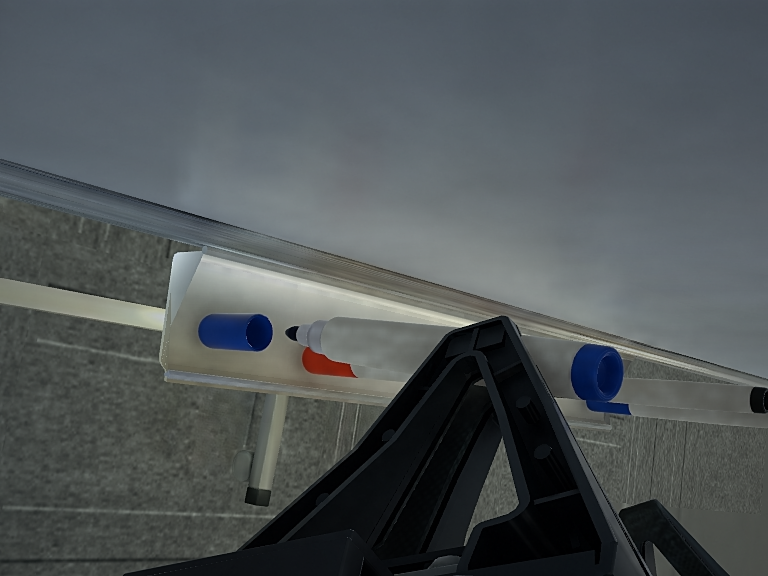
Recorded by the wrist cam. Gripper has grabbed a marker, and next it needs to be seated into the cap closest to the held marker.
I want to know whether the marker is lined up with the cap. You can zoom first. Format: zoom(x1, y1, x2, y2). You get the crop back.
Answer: zoom(130, 210, 390, 470)
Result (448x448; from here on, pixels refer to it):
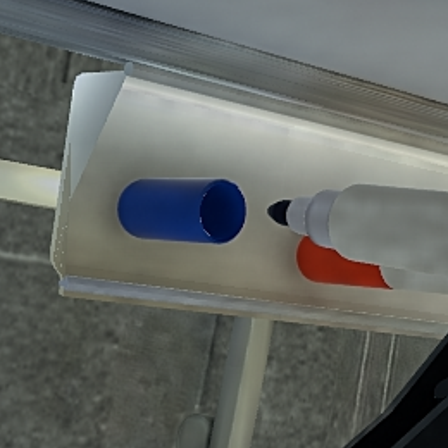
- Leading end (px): (270, 210)
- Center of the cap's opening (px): (222, 211)
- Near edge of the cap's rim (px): (201, 209)
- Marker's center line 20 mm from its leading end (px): (356, 222)
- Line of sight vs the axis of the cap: 40°
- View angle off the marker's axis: 37°
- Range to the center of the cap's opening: 25.3 cm
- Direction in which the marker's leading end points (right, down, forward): [-0.68, -0.04, 0.74]
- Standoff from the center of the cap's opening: 22.7 mm
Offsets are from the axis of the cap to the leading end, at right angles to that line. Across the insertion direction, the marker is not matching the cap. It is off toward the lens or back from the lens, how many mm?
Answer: Toward the lens, 9.8 mm.
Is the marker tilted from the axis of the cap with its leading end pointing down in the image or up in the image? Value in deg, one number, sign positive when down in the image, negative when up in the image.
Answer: -2
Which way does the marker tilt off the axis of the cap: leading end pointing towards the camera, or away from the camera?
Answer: Away
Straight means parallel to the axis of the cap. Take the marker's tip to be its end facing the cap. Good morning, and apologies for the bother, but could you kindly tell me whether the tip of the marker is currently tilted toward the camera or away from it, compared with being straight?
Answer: Away
